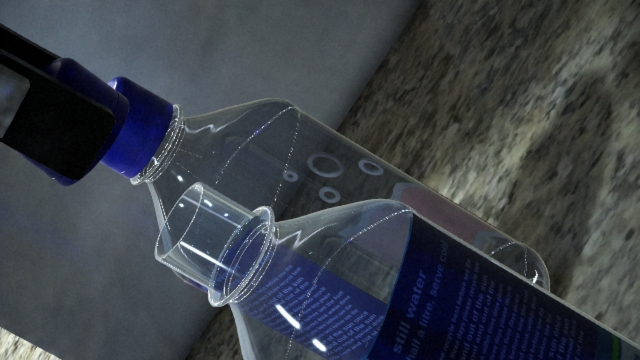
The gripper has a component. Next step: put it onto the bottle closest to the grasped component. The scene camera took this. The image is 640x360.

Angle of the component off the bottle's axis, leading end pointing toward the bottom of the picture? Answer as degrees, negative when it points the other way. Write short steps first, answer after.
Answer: Leading end at (94, 142)
10 mm back along its center line: (66, 121)
If it were straight, that would be at (64, 124)
The difference has a component of 4.0 px toward the top of the picture
At about 3.59 px/mm, that's 4.0 / 3.59 = 1.1 mm
Its back end leans asin(1.1 / 10) = 6° that way, so its leading end points toward the bottom of the picture
So: 6
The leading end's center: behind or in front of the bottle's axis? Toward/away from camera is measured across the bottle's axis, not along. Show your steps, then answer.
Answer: Leading end at (94, 142), bottle at (179, 221)
Gap along the axis ≈ 30.5 mm
Pushed straight on, it lands at (185, 194)
Its miss has a component of 7.9 px away from the viewer
Scale that way ≈ 0.98 px/mm
Offset = 7.9 / 0.98 = 8.1 mm
So: Behind
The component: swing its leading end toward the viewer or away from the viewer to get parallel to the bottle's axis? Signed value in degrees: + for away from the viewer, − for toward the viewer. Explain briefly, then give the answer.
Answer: Leading end at (94, 142)
10 mm back along its center line: (66, 121)
If it were straight, that would be at (64, 124)
The difference has a component of 0.5 px toward the viewer
At about 0.76 px/mm, that's 0.5 / 0.76 = 0.7 mm
Its back end leans asin(0.7 / 10) = 4° that way, so its leading end points away from the viewer
So: -4
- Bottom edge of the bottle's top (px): (156, 260)
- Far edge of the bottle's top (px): (168, 214)
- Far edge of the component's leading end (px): (81, 134)
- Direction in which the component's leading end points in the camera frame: [0.73, 0.57, 0.38]
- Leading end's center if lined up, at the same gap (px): (87, 168)
